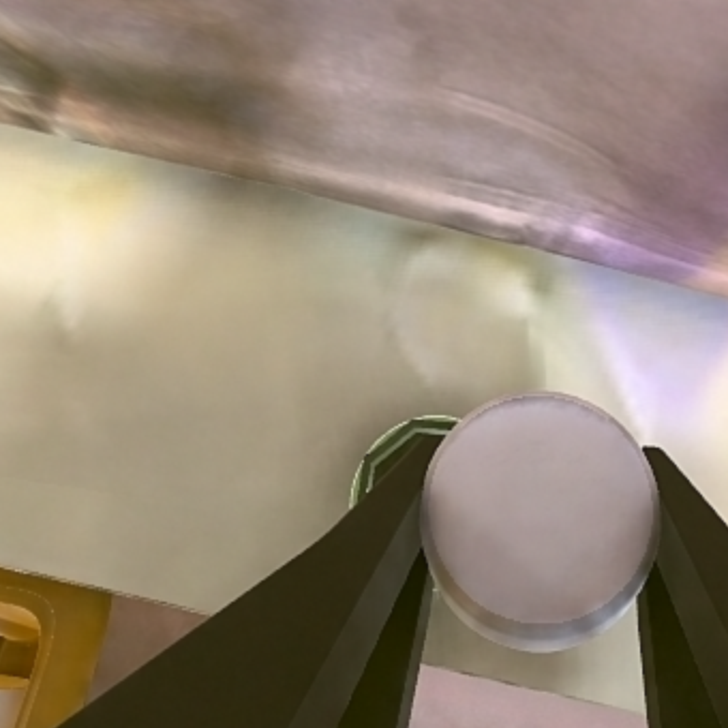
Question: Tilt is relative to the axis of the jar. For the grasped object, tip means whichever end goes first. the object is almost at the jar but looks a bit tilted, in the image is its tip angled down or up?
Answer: its tip is angled down.

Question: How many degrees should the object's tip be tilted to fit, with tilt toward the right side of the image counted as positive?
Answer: -5.3°

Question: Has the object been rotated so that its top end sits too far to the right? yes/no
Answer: no

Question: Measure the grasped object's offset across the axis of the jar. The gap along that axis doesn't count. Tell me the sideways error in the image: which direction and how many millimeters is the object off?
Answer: Right, 15.0 mm

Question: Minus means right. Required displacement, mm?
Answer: 15.0 mm

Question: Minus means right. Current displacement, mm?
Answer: -15.0 mm

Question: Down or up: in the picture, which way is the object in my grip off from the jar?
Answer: down

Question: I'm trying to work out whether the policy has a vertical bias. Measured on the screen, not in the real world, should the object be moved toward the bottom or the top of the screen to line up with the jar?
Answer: Top

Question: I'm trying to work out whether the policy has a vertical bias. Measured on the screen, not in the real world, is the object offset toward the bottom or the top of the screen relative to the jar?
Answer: Bottom
